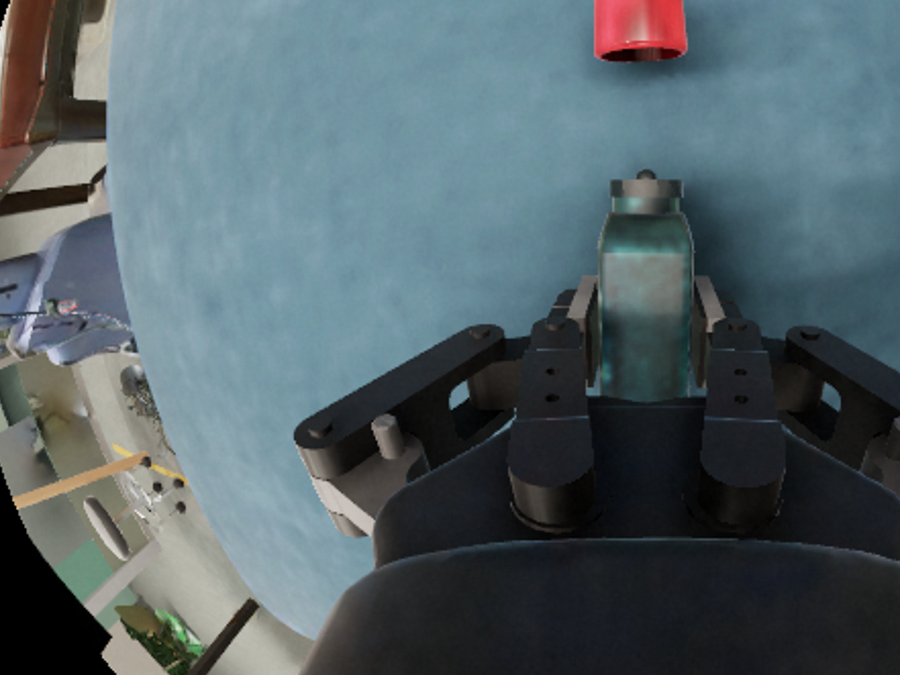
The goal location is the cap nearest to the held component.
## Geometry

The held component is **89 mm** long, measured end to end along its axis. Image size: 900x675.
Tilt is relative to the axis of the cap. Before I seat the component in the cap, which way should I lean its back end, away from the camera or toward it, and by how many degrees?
Away from the camera, by 7 degrees.
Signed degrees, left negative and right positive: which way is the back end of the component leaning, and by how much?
-3°
